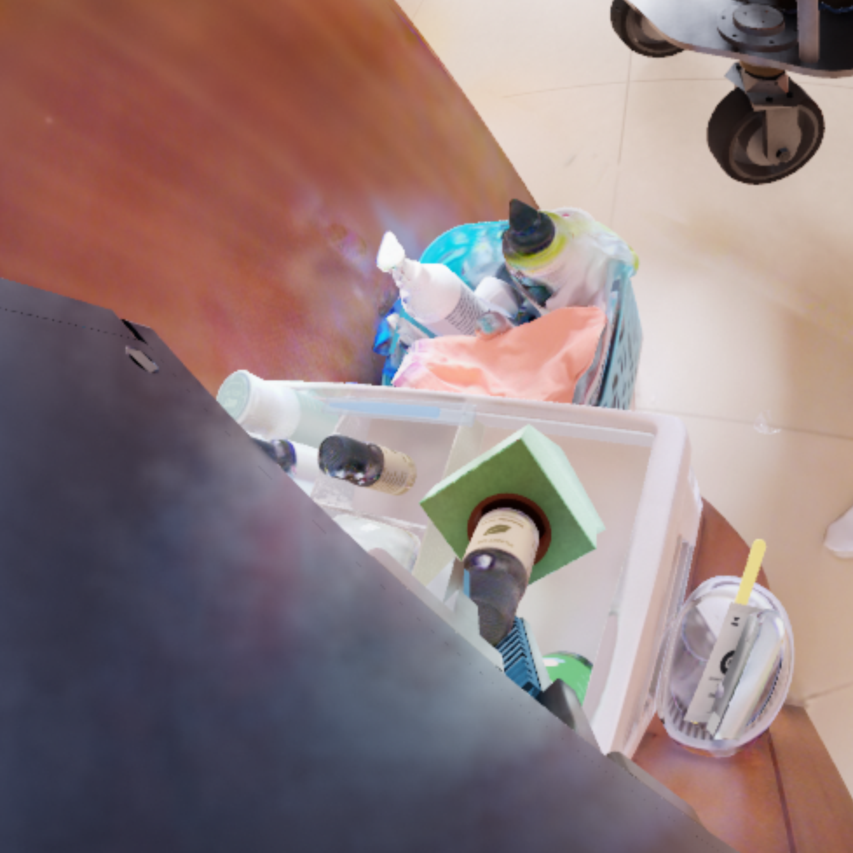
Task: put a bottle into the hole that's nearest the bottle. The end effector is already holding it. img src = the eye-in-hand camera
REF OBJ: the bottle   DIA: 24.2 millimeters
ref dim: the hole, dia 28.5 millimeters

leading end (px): x=507, y=535
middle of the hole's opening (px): x=508, y=533
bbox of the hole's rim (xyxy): [472, 498, 545, 566]
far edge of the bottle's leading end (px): x=497, y=560
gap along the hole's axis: 3.1 mm
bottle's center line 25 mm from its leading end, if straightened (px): x=496, y=564
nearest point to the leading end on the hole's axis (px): x=507, y=536
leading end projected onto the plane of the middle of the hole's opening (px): x=509, y=532

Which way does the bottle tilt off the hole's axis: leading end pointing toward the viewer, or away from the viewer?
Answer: toward

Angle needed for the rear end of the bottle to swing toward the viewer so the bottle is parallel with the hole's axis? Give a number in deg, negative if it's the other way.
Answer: 3.7

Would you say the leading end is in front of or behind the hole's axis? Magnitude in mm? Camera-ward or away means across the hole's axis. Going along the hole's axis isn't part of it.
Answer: 0.5 mm in front
